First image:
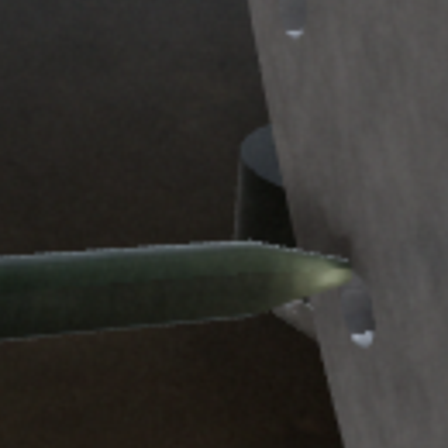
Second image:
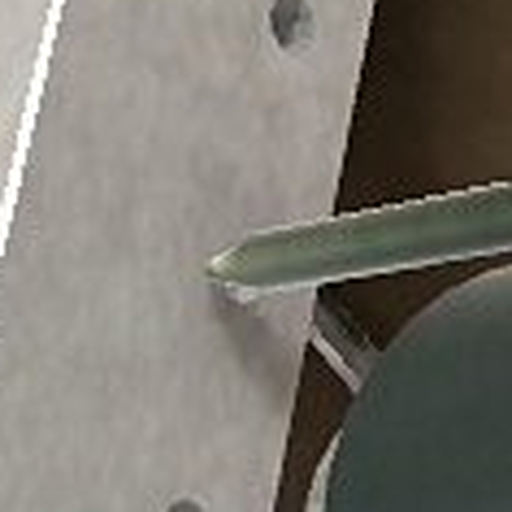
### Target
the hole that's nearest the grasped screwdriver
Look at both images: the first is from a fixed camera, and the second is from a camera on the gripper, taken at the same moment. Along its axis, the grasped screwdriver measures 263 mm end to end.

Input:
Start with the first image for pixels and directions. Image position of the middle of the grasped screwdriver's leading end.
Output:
[346, 271]

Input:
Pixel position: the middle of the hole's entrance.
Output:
[357, 309]

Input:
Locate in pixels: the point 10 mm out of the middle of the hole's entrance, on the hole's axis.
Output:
[251, 332]

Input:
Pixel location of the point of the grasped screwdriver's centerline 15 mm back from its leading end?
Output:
[180, 284]

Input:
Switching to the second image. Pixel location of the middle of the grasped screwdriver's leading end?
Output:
[213, 271]

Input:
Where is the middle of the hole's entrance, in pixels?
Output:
[241, 270]

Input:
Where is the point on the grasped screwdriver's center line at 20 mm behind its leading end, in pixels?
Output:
[330, 249]

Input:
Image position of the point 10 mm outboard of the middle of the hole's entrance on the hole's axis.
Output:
[310, 257]

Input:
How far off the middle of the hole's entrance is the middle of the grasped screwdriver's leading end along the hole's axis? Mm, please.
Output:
2.8 mm

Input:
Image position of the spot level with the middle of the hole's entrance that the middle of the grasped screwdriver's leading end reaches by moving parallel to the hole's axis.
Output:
[194, 275]

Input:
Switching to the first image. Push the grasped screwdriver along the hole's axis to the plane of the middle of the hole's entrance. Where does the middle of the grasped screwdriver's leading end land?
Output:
[375, 265]

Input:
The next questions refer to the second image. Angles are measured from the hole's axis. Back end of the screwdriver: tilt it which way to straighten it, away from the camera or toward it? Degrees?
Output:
Away from the camera, 10°

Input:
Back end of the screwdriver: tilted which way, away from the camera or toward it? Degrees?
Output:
Toward the camera, 10°

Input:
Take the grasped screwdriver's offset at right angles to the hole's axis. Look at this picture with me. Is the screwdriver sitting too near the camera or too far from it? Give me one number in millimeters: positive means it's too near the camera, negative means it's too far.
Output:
+6.4 mm

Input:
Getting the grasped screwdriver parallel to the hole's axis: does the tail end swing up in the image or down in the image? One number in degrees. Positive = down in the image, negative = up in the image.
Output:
0
